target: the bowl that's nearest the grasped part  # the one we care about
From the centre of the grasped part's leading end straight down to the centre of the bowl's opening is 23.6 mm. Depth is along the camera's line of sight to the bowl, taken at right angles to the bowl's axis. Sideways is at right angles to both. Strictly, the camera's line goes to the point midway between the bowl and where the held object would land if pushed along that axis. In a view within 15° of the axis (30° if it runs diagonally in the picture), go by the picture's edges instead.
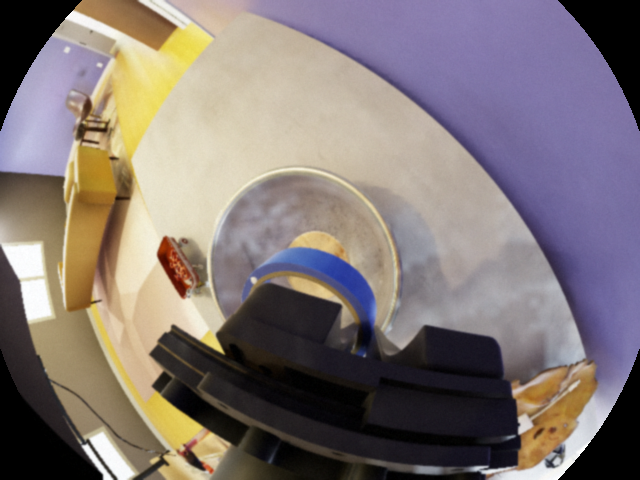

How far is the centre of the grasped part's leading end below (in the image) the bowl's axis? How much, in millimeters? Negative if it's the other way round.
+29.7
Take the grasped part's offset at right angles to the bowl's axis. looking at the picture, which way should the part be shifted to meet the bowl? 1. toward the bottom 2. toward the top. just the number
2
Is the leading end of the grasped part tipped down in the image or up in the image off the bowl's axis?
Up
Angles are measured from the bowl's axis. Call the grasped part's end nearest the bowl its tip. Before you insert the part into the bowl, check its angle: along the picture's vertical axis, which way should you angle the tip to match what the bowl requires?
Down
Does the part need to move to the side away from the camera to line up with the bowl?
Yes
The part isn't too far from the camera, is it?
No, it isn't.
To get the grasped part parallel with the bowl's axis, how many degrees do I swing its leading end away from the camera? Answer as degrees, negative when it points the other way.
+9.9
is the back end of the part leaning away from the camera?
yes
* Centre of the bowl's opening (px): (286, 278)
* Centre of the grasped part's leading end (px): (312, 306)
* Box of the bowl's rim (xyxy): [211, 172, 395, 371]
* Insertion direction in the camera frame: [0.33, -0.04, 0.94]
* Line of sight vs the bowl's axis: 29.9°
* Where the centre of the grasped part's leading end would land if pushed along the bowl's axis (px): (322, 298)
